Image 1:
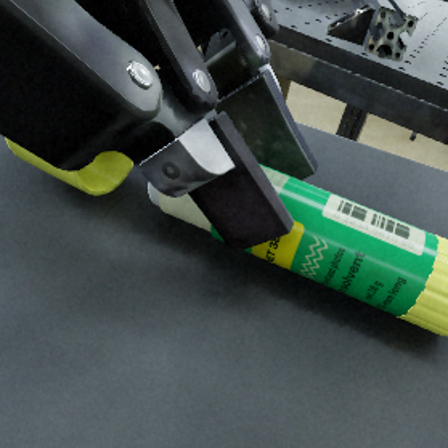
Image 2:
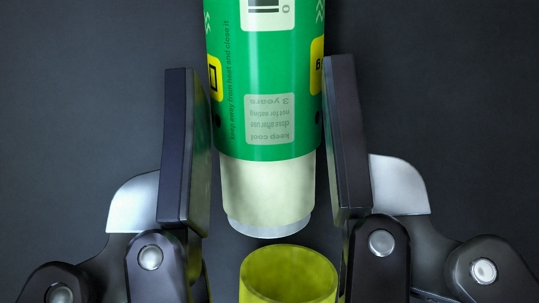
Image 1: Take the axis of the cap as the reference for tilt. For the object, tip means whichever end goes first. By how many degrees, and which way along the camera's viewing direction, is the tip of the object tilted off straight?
3° toward the camera

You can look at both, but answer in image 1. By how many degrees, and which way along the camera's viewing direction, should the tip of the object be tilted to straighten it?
3° away from the camera

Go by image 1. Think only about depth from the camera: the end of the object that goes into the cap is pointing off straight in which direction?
Toward the camera

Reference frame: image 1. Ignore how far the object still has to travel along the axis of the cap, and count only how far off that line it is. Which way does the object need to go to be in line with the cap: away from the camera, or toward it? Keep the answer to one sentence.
It needs to go toward the camera.

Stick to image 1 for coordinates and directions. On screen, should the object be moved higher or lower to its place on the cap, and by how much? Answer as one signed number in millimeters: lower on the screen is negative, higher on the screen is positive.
-3 mm

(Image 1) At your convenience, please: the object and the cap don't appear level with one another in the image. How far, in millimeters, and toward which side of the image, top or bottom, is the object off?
Toward the top, 3 mm

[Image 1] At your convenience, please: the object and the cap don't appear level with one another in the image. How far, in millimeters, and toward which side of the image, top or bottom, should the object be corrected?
Toward the bottom, 3 mm

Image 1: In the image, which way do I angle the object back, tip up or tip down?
Tip up
